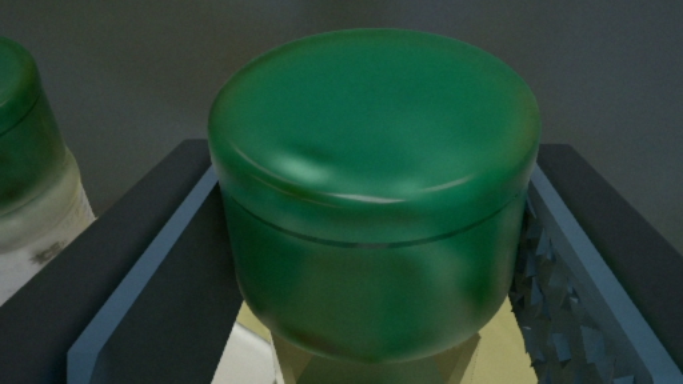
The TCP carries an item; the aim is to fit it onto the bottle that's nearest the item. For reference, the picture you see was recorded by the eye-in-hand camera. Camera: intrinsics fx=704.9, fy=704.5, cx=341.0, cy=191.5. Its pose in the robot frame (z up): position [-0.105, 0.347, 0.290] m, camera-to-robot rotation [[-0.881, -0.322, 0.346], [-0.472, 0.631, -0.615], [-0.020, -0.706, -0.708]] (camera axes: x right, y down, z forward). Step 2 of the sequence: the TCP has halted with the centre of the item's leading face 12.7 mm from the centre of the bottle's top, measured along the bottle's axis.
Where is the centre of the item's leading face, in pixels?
(373, 254)
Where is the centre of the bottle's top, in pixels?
(372, 329)
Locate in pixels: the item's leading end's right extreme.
(511, 256)
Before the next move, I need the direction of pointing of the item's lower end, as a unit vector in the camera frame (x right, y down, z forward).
[0.03, 0.78, 0.63]
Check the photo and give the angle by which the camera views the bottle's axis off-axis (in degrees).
33.9
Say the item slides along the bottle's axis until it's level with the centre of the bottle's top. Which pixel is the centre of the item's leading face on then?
(372, 313)
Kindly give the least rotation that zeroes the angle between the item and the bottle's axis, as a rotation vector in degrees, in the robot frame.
[-5, -4, 0]
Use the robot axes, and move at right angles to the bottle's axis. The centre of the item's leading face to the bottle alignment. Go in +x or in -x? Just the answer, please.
-x
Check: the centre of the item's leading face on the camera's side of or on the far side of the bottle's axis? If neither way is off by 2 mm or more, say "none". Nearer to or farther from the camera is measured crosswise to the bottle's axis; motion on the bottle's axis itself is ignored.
Far side
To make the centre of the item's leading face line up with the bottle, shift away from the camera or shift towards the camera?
Towards
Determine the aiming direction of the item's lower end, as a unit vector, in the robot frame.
[-0.06, 0.09, -0.99]
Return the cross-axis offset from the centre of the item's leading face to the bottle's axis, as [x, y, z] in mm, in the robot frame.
[-1.2, 2.3, 0.0]
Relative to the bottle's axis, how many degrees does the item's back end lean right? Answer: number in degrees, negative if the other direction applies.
-1.0
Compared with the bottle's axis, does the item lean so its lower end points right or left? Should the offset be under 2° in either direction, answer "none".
none
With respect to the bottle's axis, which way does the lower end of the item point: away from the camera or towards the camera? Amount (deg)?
6.1° towards
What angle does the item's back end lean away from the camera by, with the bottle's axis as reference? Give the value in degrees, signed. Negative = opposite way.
6.1
